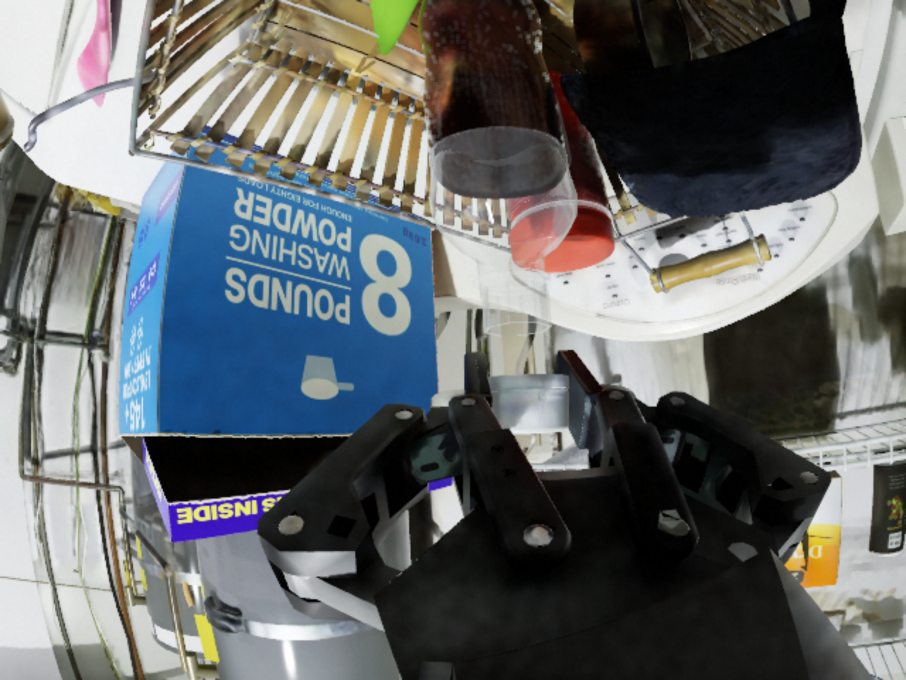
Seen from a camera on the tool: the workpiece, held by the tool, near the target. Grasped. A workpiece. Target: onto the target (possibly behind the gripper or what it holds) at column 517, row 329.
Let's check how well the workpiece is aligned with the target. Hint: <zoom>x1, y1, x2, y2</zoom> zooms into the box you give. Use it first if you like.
<zoom>450, 290, 630, 470</zoom>
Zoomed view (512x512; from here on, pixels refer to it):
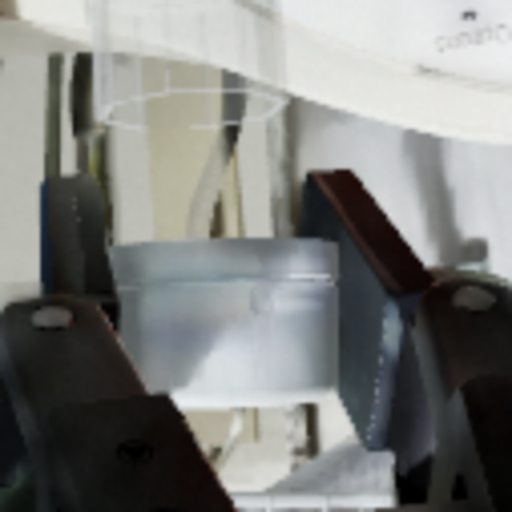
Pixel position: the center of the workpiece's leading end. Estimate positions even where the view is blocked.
(215, 248)
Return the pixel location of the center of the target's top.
(190, 111)
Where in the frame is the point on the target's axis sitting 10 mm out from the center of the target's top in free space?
(194, 185)
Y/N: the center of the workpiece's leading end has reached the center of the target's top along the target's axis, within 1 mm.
No
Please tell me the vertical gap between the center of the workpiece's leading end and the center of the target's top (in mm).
19.1 mm
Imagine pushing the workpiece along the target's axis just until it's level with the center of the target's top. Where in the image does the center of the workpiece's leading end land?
(206, 99)
